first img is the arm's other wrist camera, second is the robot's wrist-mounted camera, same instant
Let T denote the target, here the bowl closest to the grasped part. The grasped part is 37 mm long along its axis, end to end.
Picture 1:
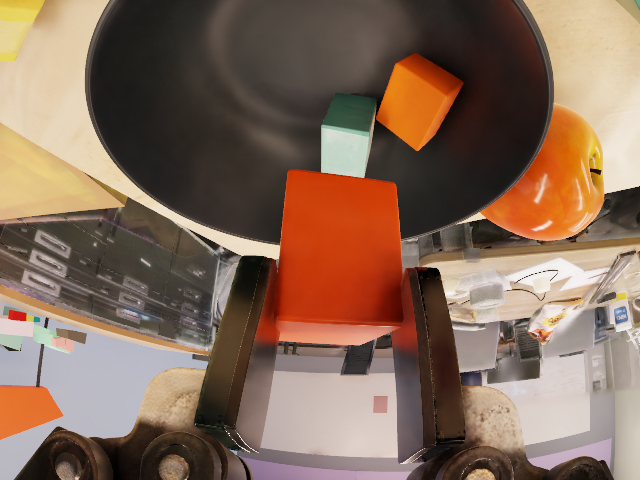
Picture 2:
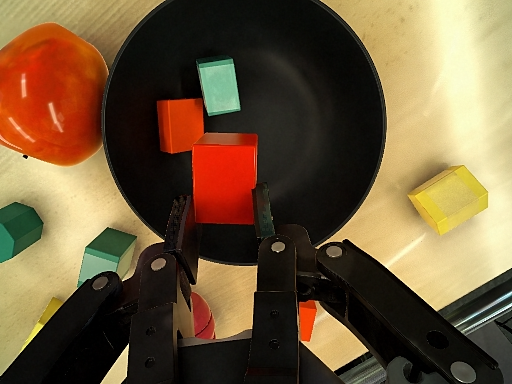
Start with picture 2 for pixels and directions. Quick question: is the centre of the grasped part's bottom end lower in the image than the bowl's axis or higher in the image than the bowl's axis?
lower
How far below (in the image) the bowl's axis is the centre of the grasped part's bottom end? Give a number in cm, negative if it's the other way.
1.11
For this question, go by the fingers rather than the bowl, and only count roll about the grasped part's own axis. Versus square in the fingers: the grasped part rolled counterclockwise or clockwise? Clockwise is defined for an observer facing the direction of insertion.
clockwise
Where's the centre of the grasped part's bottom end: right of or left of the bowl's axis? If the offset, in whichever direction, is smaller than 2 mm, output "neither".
left
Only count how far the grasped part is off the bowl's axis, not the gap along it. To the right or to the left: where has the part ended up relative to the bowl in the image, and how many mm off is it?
To the left, 5.1 mm
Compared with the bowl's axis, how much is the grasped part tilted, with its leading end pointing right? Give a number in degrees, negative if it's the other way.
-1
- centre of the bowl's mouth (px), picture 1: (314, 158)
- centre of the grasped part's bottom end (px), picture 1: (331, 209)
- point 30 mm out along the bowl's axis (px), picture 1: (310, 233)
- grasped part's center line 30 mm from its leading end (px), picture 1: (327, 311)
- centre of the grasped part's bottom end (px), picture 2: (231, 166)
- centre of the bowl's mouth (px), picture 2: (243, 138)
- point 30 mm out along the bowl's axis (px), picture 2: (239, 147)
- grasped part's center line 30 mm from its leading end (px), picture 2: (225, 182)
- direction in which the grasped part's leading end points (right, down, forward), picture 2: [0.01, -0.30, 0.95]
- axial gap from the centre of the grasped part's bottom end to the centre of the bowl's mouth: 2.68 cm
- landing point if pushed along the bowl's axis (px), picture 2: (235, 157)
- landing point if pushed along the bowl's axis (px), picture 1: (333, 140)
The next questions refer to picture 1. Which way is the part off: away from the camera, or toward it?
toward
